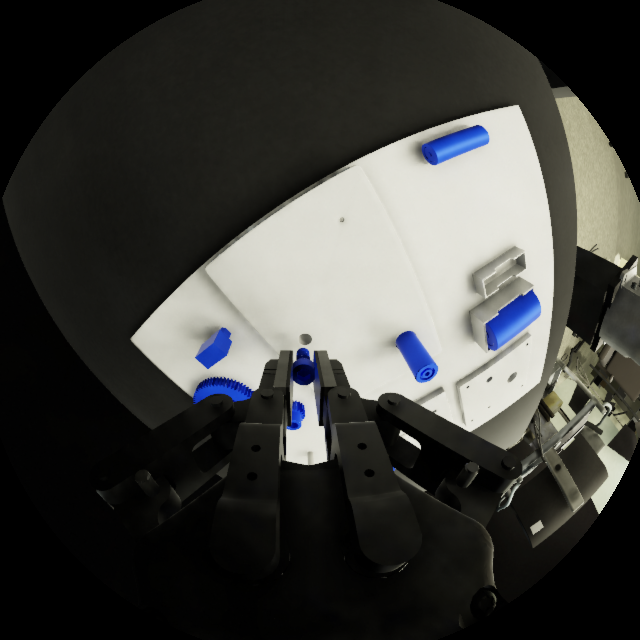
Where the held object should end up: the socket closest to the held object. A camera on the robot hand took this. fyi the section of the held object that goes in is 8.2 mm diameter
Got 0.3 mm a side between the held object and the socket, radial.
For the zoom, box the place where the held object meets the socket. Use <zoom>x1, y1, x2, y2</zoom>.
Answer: <zoom>260, 300, 360, 400</zoom>
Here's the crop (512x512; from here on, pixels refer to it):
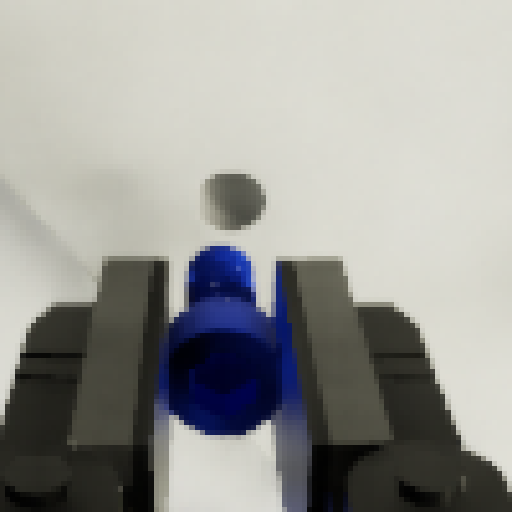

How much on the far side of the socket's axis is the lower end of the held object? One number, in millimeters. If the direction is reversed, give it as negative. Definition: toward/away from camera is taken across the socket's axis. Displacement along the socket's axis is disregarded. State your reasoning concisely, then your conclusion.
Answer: Leading end at (220, 274), socket at (230, 202)
Gap along the axis ≈ 10.8 mm
Pushed straight in, it lands at (218, 223)
Its miss has a component of 19.8 px further from the camera
Scale that way ≈ 6.33 px/mm
Offset = 19.8 / 6.33 = 3.1 mm
So: 3.1

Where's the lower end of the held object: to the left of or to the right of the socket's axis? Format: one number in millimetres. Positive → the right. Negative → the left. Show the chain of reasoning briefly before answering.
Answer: Leading end at (220, 274), socket at (230, 202)
Gap along the axis ≈ 10.8 mm
Pushed straight in, it lands at (218, 223)
Its miss has a component of 12.6 px to the left
Scale that way ≈ 7.74 px/mm
Offset = 12.6 / 7.74 = 1.6 mm
So: -1.6

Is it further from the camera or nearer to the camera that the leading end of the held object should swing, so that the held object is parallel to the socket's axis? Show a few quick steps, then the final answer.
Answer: If it were straight, the held object would be seen about 38° from end-on
It's seen about 23° from end-on
Its back end leans 38 - 23 = 15° nearer to the camera, so its leading end points further from the camera
So: Nearer

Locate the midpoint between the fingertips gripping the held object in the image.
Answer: (223, 370)

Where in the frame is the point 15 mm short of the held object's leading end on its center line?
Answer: (221, 327)

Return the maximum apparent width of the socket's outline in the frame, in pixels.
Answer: 70

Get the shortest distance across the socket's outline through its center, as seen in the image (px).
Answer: 57

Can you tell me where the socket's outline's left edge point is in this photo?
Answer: (194, 204)

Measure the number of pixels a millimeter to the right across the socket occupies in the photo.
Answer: 7.8

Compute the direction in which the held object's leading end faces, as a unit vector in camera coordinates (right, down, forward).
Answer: [-0.08, -0.26, 0.96]

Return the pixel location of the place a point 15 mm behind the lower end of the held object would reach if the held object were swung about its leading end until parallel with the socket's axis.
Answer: (223, 355)

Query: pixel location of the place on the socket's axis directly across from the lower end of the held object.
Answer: (232, 253)
